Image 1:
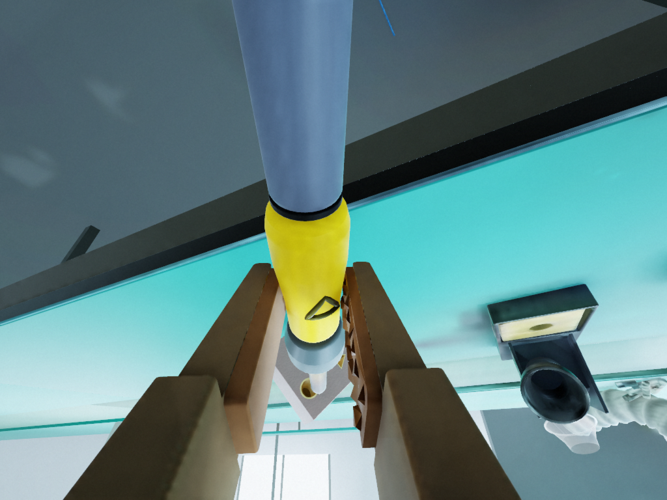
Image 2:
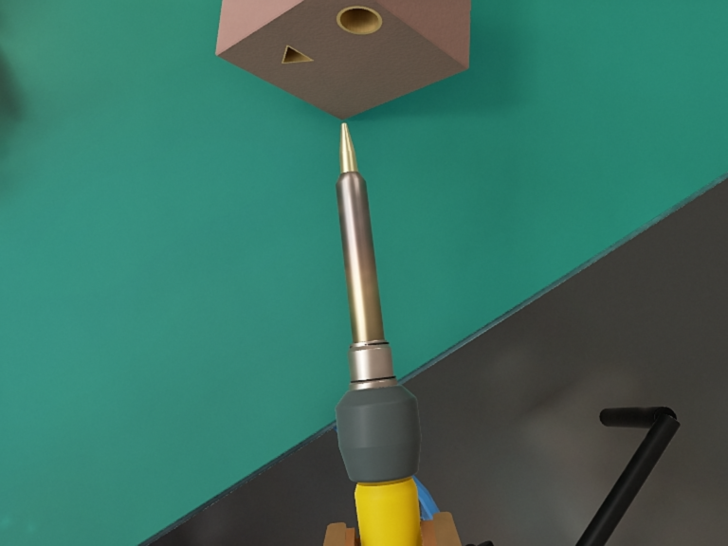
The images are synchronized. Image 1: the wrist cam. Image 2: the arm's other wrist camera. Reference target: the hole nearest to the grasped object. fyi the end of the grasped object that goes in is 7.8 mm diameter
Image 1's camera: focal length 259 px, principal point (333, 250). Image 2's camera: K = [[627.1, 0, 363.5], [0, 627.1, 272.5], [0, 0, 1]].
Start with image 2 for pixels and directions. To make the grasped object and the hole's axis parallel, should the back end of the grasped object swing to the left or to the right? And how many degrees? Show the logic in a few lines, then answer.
Leading end at (343, 122)
50 mm back along its center line: (365, 317)
If it were straight, that would be at (328, 316)
The difference has a component of 37.5 px to the right
At about 4.18 px/mm, that's 37.5 / 4.18 = 9.0 mm
Its back end leans asin(9.0 / 50) = 10° that way, so its leading end points to the left
So: 10° left

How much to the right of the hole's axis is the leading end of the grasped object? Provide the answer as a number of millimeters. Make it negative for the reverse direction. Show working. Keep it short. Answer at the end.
Leading end at (343, 122), hole at (359, 20)
Gap along the axis ≈ 34.7 mm
Pushed straight in, it lands at (353, 3)
Its miss has a component of 7.6 px to the left
Scale that way ≈ 3.67 px/mm
Offset = 7.6 / 3.67 = 2.1 mm
So: -2.1

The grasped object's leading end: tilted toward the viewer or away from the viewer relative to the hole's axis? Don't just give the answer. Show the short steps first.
If it were straight, the grasped object would be seen about 64° from end-on
It's seen about 68° from end-on
Its back end leans 68 - 64 = 4° away from the viewer, so its leading end points toward the viewer
So: toward

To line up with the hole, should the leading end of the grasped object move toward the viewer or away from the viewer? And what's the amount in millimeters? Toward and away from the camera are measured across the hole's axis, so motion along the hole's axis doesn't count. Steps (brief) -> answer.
Leading end at (343, 122), hole at (359, 20)
Gap along the axis ≈ 34.7 mm
Pushed straight in, it lands at (353, 3)
Its miss has a component of 16.6 px toward the viewer
Scale that way ≈ 2.3 px/mm
Offset = 16.6 / 2.3 = 7.2 mm
So: 7.2 mm away

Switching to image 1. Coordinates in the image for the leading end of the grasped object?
(319, 392)

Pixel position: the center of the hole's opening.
(309, 388)

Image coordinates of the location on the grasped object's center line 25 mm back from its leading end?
(318, 380)

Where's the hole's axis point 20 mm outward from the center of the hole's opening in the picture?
(313, 382)

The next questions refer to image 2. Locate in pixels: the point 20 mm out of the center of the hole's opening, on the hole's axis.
(354, 85)

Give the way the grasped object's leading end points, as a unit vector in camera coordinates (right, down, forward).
[-0.11, -0.98, 0.15]

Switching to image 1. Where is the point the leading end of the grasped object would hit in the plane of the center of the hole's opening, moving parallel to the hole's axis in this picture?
(310, 400)

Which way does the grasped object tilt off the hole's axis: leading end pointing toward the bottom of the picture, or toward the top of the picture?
down

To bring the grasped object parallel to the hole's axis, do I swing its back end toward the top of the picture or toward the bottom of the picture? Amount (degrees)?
4° down

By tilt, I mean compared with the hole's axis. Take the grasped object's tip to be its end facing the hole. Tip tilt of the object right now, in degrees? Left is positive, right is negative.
-10°

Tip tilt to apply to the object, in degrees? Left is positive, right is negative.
+10°
